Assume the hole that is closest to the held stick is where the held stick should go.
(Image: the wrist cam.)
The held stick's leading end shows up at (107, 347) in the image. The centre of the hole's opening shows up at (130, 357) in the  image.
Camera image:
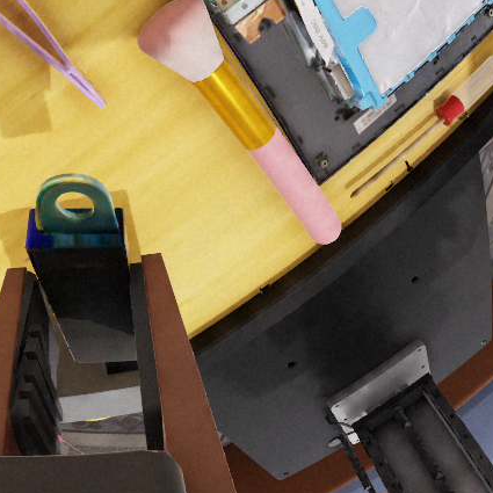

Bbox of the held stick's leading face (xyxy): [75, 331, 141, 364]
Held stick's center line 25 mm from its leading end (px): (97, 303)
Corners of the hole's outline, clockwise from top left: (100, 349), (155, 339), (160, 365), (104, 375)
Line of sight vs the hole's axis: 20°
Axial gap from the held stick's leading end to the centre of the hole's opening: 30.1 mm
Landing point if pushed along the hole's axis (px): (117, 379)

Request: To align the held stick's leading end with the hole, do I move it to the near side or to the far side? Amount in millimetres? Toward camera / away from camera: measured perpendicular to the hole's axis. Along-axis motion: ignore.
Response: 6.9 mm to the far side

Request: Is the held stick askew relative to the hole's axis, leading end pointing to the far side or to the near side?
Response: Near side

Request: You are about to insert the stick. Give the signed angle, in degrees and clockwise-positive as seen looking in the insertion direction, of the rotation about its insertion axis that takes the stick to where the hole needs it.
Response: -7°

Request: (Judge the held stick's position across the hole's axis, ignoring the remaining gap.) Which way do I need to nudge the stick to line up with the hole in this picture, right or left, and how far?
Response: Right, 5.9 mm

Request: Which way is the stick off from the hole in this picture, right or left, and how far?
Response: Left, 5.9 mm
